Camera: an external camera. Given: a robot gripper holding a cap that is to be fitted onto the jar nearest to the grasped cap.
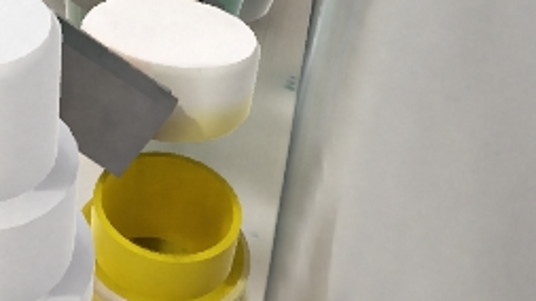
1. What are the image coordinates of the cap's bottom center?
(159, 96)

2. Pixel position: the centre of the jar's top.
(166, 202)

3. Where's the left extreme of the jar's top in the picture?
(93, 188)

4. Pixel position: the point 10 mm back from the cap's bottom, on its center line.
(167, 47)

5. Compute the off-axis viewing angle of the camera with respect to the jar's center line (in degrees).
44

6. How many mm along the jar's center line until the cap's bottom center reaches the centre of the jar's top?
13.2 mm

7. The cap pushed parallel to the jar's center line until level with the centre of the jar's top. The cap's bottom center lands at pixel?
(152, 149)

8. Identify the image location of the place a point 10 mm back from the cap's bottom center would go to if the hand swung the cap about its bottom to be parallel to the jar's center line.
(164, 52)

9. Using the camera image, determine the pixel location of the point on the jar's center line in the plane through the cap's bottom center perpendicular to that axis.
(174, 148)

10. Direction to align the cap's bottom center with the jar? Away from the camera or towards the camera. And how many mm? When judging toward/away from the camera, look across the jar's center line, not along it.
13.0 mm towards

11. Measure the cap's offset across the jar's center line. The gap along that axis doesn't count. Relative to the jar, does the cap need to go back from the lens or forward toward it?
Forward toward the lens, 13.0 mm.

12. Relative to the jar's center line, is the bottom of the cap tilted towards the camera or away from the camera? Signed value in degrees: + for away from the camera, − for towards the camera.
-10
